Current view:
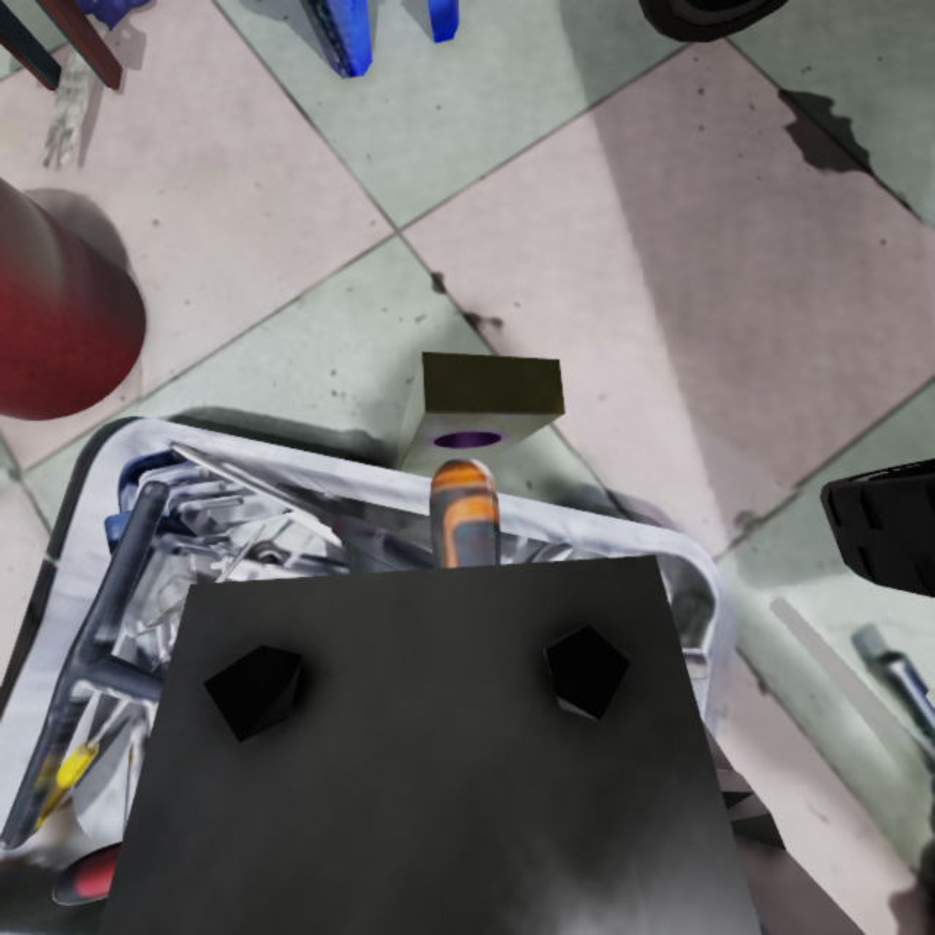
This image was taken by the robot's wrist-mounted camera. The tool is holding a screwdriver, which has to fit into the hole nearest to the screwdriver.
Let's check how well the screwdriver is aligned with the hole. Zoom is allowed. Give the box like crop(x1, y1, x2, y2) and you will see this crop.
crop(340, 390, 550, 600)
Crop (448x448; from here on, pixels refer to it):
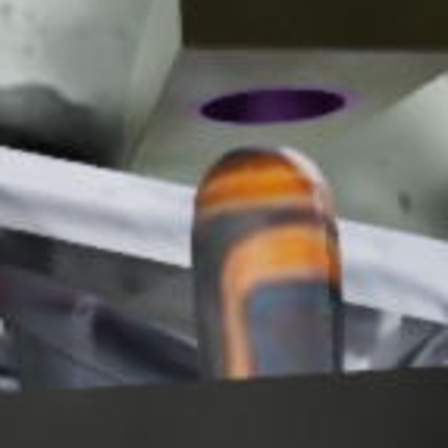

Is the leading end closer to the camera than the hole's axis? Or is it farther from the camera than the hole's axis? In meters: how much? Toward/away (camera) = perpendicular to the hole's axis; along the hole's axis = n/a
Hard to tell from this view: somewhere between 0.0070 m closer and 0.0050 m farther. I'd look again from closer, or from another side.

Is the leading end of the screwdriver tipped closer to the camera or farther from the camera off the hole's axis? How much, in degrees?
farther, 6°

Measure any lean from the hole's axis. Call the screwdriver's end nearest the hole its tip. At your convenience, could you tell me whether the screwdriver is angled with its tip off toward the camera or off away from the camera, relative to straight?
Away

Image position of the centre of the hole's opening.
[272, 107]

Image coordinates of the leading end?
[259, 150]

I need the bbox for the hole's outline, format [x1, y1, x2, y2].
[199, 89, 346, 123]

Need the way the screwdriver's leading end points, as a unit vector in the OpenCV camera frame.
[-0.06, -0.96, 0.26]

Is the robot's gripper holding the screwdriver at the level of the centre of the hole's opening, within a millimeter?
no

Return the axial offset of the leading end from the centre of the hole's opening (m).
0.0083 m

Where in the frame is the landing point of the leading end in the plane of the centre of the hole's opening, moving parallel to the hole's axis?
[257, 108]

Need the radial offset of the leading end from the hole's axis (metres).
0.0031 m
